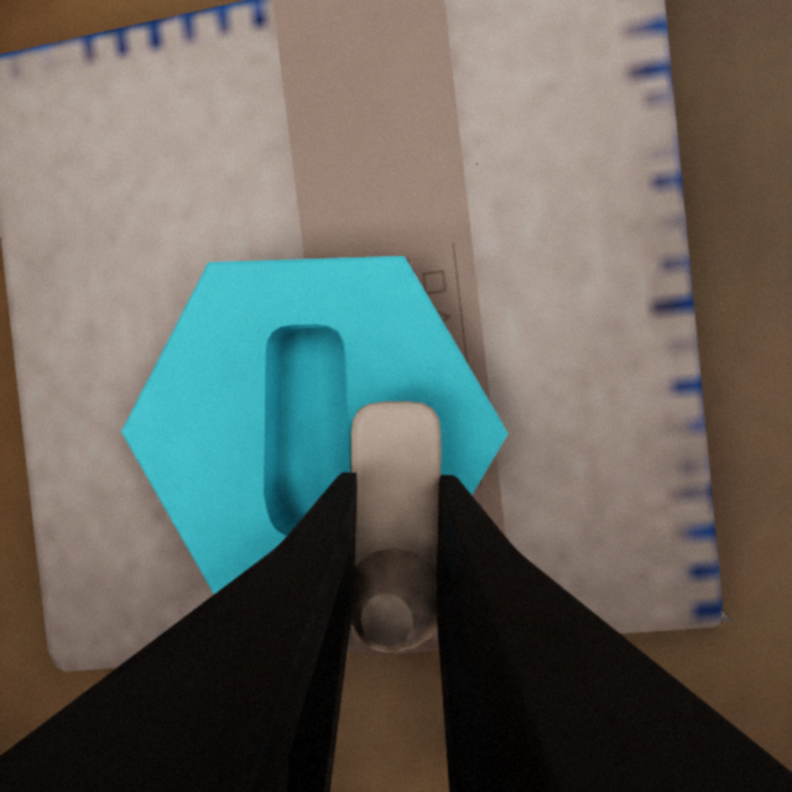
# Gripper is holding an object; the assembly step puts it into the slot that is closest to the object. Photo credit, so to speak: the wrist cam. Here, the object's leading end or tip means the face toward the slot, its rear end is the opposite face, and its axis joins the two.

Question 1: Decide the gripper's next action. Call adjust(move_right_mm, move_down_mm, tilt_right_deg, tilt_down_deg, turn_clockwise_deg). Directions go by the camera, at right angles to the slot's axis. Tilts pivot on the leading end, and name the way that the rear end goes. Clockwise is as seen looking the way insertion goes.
adjust(-21.7, -15.7, 0, 3, 0)
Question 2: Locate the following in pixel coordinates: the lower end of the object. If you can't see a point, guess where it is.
[399, 516]
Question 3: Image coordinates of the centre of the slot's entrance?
[306, 432]
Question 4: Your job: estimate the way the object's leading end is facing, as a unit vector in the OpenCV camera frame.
[0.12, 0.00, 0.99]
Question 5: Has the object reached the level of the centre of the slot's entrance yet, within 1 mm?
no
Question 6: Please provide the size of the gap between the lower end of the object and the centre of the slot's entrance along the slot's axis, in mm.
9
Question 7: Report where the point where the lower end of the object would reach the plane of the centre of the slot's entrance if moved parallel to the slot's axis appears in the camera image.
[404, 506]
